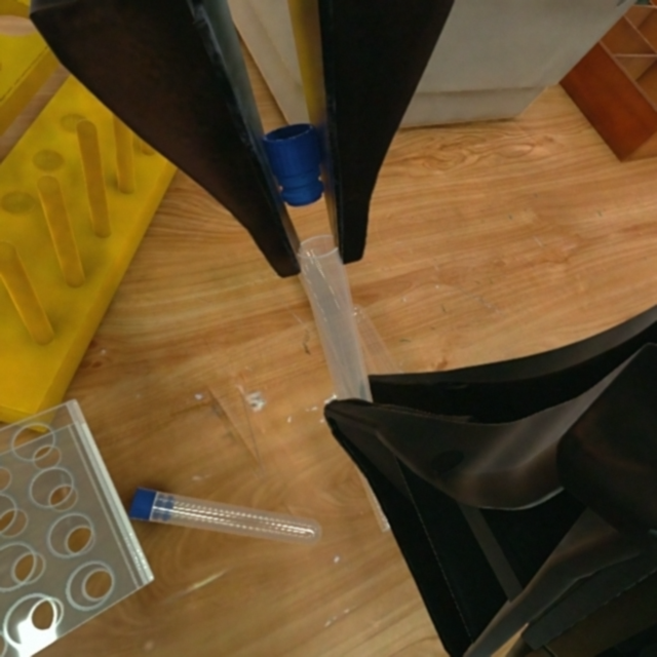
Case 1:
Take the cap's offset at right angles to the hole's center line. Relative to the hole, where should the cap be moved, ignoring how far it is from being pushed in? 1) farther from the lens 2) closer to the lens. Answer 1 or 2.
2
